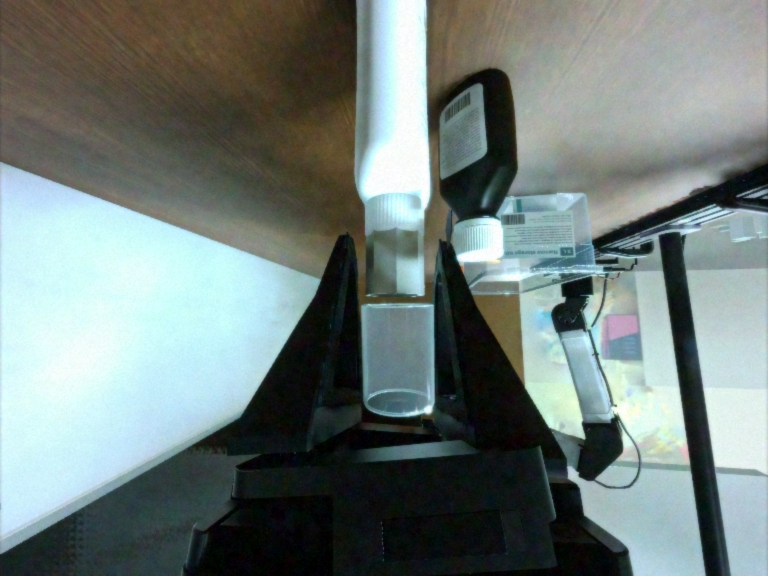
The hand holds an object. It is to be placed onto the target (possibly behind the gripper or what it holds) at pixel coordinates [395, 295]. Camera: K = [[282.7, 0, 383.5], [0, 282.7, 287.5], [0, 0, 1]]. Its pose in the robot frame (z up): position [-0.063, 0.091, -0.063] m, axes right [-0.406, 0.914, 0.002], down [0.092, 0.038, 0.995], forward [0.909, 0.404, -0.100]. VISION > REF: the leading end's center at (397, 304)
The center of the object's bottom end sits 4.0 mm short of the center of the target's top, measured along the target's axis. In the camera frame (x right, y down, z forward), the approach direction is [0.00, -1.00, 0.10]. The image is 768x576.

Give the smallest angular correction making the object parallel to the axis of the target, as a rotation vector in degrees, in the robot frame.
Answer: [2, -3, 0]
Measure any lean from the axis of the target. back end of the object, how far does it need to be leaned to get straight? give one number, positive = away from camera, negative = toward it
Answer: -4°
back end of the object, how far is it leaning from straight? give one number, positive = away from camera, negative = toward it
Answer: +4°
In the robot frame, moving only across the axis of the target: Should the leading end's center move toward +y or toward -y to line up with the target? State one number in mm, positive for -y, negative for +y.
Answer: 0.0
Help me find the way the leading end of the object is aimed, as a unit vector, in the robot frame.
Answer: [-0.06, -0.04, -1.00]
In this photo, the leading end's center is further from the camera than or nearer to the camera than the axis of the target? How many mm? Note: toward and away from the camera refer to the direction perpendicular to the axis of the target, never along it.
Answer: Hard to tell from this view: probably between 9.0 mm nearer and 15.0 mm further. I'd look again from closer, or from another side.
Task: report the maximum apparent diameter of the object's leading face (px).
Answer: 72
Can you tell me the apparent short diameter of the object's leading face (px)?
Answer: 2
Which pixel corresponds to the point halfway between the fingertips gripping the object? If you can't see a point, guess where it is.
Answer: (396, 244)
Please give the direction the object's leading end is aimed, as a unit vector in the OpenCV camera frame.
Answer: [-0.02, -1.00, 0.03]
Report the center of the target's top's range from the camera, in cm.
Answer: 12.4 cm
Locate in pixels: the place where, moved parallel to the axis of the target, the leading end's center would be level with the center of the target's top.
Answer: (397, 294)
